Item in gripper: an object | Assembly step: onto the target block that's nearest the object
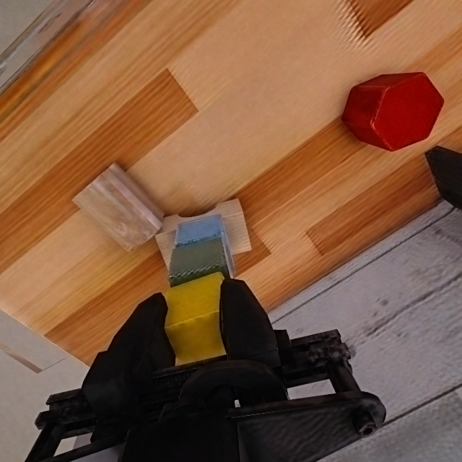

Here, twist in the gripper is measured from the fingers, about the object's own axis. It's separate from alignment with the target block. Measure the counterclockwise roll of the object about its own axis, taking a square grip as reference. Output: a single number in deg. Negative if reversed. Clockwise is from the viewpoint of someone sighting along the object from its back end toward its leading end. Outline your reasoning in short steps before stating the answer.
Across its leading end, its midline runs from [178, 310] to [231, 293]
Square in the fingers, that would run from [177, 308] to [232, 295]
So it's rolled about 6° counterclockwise
So: 6

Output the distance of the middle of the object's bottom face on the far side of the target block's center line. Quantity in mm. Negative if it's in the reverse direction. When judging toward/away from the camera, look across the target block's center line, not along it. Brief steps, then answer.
Leading end at [204, 301], target block at [204, 294]
Gap along the axis ≈ 1.2 mm
Pushed straight on, it lands at [204, 300]
Its miss has a component of 6.0 px away from the camera
Scale that way ≈ 1.61 px/mm
Offset = 6.0 / 1.61 = 3.7 mm
So: 3.7

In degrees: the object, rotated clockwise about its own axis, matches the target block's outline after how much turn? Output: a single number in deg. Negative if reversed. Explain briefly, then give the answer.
Across its leading end, its midline runs from [178, 310] to [231, 293]
Matched to the target block, that would run from [177, 308] to [232, 295]
So it's rolled about 6° counterclockwise
So: 6

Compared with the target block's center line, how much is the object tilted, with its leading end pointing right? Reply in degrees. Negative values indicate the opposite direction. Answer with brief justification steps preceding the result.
Leading end at [204, 301]
20 mm back along its center line: [204, 330]
If it were straight, that would be at [205, 330]
The difference has a component of 1.2 px left
At about 2.26 px/mm, that's 1.2 / 2.26 = 0.5 mm
Its back end leans asin(0.5 / 20) = 1° that way, so its leading end points right
So: 1

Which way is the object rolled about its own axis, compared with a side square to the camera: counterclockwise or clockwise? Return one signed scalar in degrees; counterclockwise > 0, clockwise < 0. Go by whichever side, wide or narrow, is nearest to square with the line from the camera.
22

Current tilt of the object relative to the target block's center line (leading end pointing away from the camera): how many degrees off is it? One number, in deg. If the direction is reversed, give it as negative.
1

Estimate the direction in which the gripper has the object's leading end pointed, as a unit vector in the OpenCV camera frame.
[-0.07, -0.42, 0.91]

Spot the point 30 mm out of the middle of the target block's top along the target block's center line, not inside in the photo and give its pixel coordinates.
[205, 338]

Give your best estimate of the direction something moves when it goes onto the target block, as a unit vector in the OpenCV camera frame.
[-0.10, -0.43, 0.90]
